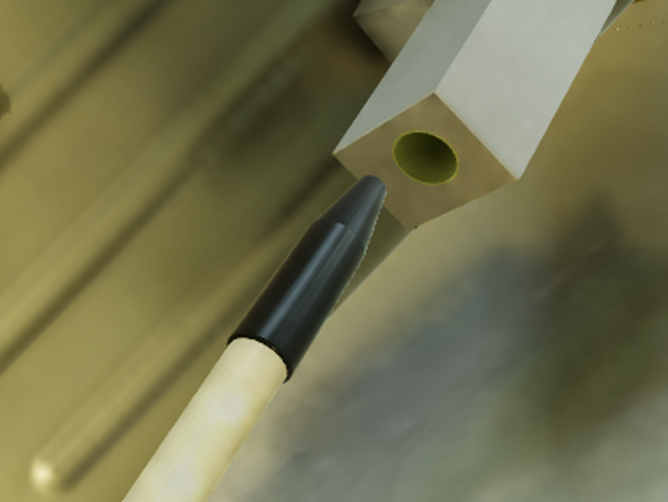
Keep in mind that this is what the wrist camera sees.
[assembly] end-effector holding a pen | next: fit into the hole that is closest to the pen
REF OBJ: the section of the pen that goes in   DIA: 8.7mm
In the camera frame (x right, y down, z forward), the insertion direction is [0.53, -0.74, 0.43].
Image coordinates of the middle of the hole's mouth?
(425, 158)
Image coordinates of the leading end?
(373, 185)
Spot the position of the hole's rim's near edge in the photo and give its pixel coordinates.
(438, 137)
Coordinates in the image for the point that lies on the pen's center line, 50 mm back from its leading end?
(192, 460)
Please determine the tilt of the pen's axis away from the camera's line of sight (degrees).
48°
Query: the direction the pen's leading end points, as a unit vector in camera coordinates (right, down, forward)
[0.54, -0.72, 0.44]
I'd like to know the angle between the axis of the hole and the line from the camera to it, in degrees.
46°
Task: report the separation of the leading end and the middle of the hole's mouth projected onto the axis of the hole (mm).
16 mm
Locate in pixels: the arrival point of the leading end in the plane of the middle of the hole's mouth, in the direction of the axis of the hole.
(419, 112)
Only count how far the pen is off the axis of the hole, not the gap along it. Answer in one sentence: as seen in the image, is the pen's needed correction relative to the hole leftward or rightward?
Its needed correction is rightward.
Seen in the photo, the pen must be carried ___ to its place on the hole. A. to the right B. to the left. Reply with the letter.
A
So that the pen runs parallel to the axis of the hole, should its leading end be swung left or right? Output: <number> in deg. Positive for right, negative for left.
-1
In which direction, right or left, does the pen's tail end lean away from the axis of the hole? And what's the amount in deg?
Left, 1°
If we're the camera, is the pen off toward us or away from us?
toward us
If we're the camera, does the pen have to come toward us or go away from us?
away from us
